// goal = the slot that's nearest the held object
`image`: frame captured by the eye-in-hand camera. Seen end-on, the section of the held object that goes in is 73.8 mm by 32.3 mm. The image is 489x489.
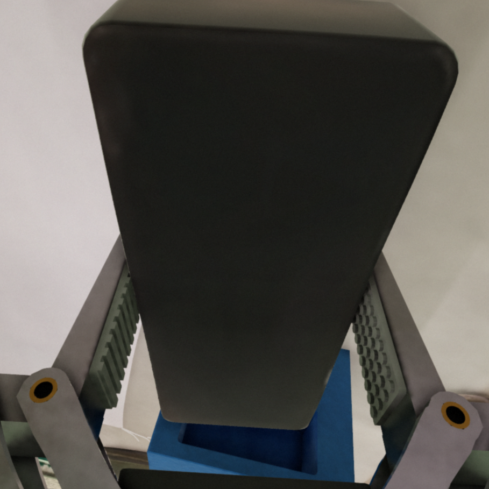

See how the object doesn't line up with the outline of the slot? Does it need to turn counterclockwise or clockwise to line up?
clockwise

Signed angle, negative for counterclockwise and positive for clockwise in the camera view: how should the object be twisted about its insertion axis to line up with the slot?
8°

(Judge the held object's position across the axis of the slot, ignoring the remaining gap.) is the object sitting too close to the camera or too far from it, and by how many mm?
too far from the camera, 1.2 mm

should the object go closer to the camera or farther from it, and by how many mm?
closer to the camera, 1.2 mm
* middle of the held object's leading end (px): (235, 396)
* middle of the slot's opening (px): (251, 425)
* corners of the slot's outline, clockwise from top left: (193, 380), (318, 409), (317, 475), (176, 441)
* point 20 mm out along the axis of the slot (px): (256, 410)
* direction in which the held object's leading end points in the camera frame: [-0.03, 0.73, 0.69]
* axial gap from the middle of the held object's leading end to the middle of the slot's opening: 24.7 mm
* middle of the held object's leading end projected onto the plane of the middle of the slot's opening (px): (231, 415)
